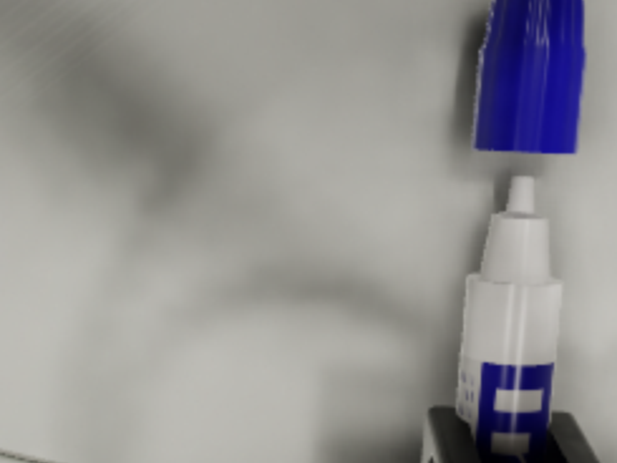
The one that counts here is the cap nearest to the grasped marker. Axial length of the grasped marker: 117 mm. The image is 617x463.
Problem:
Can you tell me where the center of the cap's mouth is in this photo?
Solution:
(523, 152)

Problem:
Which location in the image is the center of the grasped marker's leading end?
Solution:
(523, 177)

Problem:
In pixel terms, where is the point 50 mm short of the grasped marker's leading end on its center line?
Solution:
(500, 441)

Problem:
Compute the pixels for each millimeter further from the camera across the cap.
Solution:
0.0

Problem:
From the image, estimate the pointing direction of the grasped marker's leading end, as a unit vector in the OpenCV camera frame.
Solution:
[0.04, -0.97, -0.22]

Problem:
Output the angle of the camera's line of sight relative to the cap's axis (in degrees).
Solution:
90°

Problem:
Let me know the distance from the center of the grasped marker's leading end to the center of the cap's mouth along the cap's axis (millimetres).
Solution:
4.4 mm

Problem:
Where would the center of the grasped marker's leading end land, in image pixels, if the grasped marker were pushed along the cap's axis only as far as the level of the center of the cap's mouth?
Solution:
(525, 152)

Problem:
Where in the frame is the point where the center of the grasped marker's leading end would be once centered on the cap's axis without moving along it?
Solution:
(521, 177)

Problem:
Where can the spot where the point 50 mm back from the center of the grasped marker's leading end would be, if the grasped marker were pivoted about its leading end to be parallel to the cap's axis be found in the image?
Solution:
(498, 439)
